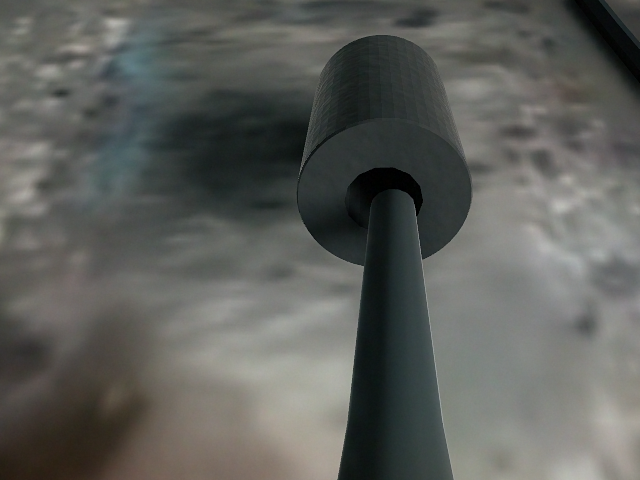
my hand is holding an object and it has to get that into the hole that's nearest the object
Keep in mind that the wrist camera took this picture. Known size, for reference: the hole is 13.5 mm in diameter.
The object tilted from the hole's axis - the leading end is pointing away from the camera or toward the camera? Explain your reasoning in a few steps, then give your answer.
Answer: If it were straight, the object would be seen about 33° from end-on
It's seen about 36° from end-on
Its rear end leans 36 - 33 = 3° away from the camera, so its leading end points toward the camera
Final answer: Toward
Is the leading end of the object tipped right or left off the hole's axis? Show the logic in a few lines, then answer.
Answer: Leading end at [392, 207]
30 mm back along its center line: [394, 343]
If it were straight, that would be at [401, 333]
The difference has a component of 7.5 px left
At about 7.77 px/mm, that's 7.5 / 7.77 = 1.0 mm
Its rear end leans asin(1.0 / 30) = 2° that way, so its leading end points right
Final answer: Right
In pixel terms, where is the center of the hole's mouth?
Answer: [383, 201]
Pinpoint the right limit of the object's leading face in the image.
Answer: [415, 206]
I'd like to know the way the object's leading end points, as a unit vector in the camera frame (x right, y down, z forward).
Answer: [0.09, -0.64, 0.76]
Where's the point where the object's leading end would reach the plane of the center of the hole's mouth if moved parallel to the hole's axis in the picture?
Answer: [392, 202]
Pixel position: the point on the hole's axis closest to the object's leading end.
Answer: [383, 205]
